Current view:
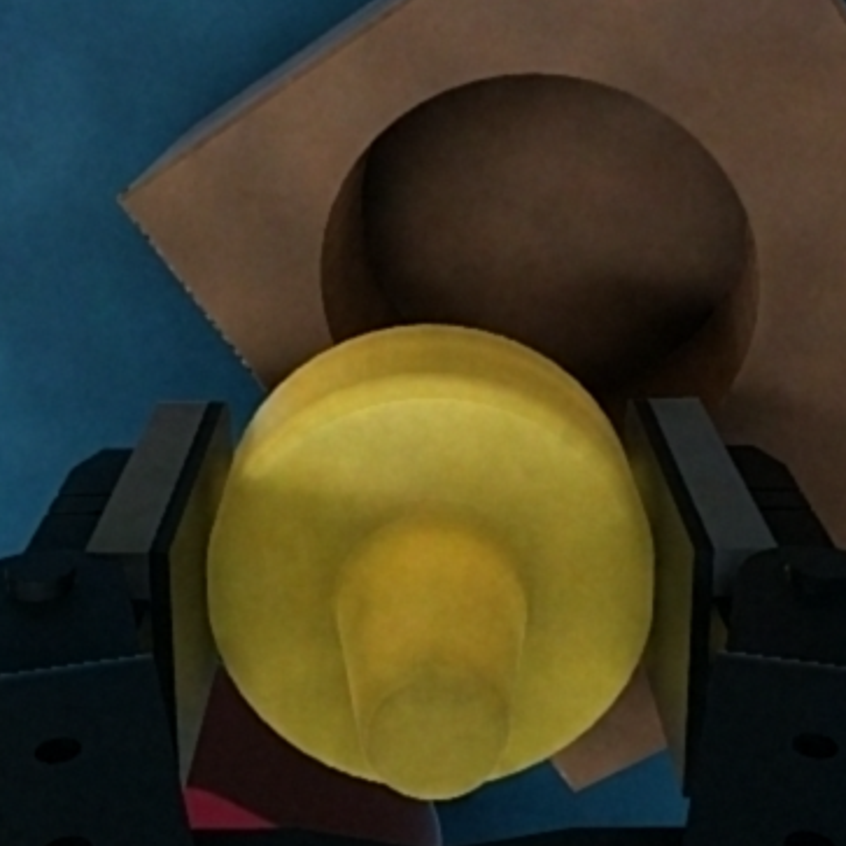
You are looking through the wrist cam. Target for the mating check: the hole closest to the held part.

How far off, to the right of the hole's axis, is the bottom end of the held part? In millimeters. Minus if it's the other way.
-4.8
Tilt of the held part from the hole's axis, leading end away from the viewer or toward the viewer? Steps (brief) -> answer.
If it were straight, the held part would be seen about 31° from end-on
It's seen about 24° from end-on
Its rear end leans 31 - 24 = 7° toward the viewer, so its leading end points away from the viewer
=> away
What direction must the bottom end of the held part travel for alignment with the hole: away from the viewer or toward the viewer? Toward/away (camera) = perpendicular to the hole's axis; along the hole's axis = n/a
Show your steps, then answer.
Leading end at (429, 519), hole at (535, 288)
Gap along the axis ≈ 12.1 mm
Pushed straight in, it lands at (445, 462)
Its miss has a component of 191.1 px away from the viewer
Scale that way ≈ 8.68 px/mm
Offset = 191.1 / 8.68 = 22.0 mm
=> toward
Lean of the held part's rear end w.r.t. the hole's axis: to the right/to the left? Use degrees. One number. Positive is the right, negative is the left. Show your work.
Leading end at (429, 519)
30 mm back along its center line: (432, 674)
If it were straight, that would be at (379, 702)
The difference has a component of 45.2 px to the right
At about 12.28 px/mm, that's 45.2 / 12.28 = 3.7 mm
Its rear end leans asin(3.7 / 30) = 7° that way, so its leading end points to the left
=> 7
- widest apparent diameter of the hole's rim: 441 px
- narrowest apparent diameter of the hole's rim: 407 px
